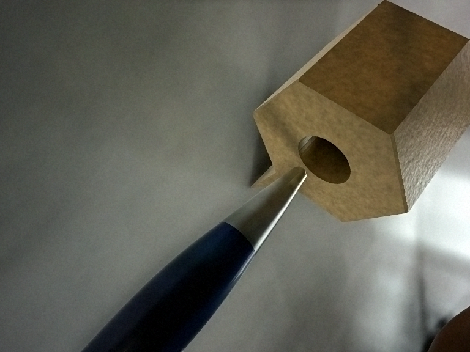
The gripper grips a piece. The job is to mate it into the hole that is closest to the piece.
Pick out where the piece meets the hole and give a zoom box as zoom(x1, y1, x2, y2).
zoom(180, 80, 410, 310)
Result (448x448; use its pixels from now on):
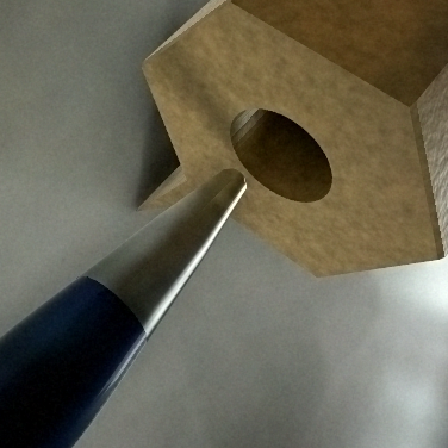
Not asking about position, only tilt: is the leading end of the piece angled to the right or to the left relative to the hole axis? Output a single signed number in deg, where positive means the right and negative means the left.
1
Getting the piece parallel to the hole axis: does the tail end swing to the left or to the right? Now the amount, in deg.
Right, 1°
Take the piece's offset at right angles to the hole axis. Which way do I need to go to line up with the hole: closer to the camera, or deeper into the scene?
Closer to the camera.
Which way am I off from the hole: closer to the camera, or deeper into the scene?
Deeper into the scene.
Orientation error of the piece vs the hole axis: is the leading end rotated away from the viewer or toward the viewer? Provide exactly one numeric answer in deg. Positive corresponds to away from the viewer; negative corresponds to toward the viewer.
-1
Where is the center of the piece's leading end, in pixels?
(237, 177)
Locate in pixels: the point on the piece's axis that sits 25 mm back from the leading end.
(61, 358)
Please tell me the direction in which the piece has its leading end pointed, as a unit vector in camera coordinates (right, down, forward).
[0.67, -0.62, 0.41]
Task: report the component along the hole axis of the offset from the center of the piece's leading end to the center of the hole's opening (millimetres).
2 mm
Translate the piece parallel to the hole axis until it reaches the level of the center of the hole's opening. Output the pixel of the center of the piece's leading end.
(250, 163)
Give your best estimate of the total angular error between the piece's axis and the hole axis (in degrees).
2°
